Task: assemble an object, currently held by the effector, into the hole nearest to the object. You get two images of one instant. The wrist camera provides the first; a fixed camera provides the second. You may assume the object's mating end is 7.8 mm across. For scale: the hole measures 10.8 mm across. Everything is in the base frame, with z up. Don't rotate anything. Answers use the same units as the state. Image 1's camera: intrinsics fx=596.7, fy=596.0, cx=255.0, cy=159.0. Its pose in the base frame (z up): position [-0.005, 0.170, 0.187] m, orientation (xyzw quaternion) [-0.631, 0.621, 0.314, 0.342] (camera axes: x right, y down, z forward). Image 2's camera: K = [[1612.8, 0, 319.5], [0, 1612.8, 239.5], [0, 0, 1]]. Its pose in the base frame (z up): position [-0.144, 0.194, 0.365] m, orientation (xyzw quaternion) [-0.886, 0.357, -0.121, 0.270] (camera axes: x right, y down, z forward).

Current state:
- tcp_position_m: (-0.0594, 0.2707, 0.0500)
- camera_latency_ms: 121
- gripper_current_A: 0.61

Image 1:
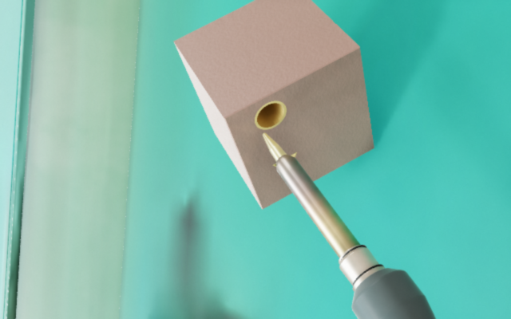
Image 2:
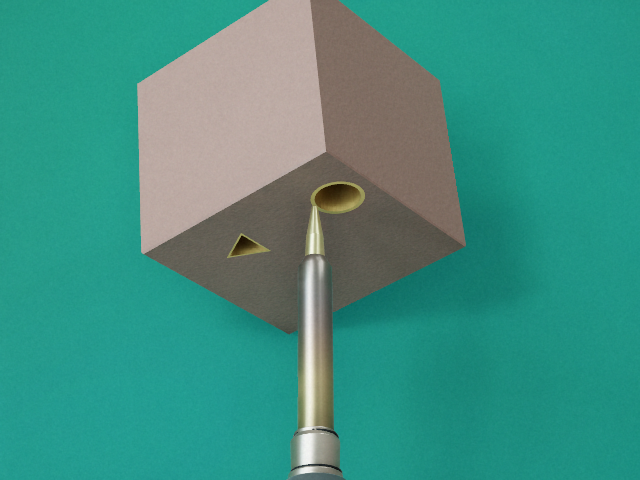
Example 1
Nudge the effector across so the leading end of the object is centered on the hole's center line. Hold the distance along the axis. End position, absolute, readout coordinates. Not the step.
(-0.0550, 0.2670, 0.0478)
